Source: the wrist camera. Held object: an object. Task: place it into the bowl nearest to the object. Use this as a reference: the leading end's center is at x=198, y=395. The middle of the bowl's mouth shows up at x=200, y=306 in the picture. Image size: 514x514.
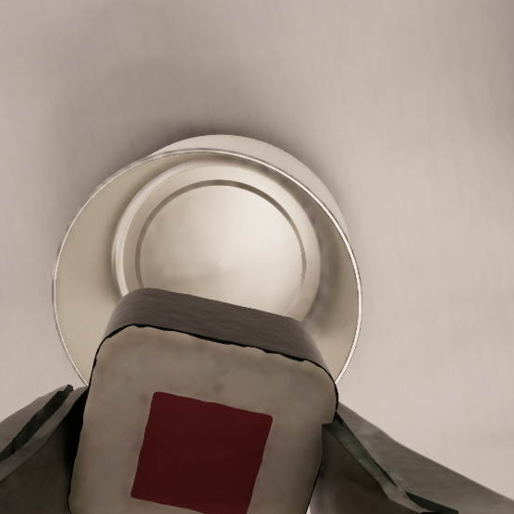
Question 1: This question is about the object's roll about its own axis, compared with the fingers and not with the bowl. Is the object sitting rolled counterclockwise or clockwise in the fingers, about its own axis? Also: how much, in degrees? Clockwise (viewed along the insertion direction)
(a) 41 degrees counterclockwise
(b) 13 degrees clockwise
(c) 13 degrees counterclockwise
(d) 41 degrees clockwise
b
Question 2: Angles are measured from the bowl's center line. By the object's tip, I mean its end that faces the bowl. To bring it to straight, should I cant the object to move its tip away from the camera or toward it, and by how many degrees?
Tip toward the camera, 4°
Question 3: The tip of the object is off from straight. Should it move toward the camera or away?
toward
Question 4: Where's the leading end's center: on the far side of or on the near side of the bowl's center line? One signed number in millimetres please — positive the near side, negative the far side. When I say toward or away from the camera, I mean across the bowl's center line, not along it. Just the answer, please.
21
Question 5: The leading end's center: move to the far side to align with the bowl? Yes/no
yes
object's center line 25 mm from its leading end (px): x=198, y=454
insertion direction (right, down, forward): [0.18, -0.27, 0.94]
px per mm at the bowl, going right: 2.7
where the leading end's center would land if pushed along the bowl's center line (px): x=242, y=263
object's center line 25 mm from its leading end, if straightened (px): x=178, y=456
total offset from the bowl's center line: 22 mm
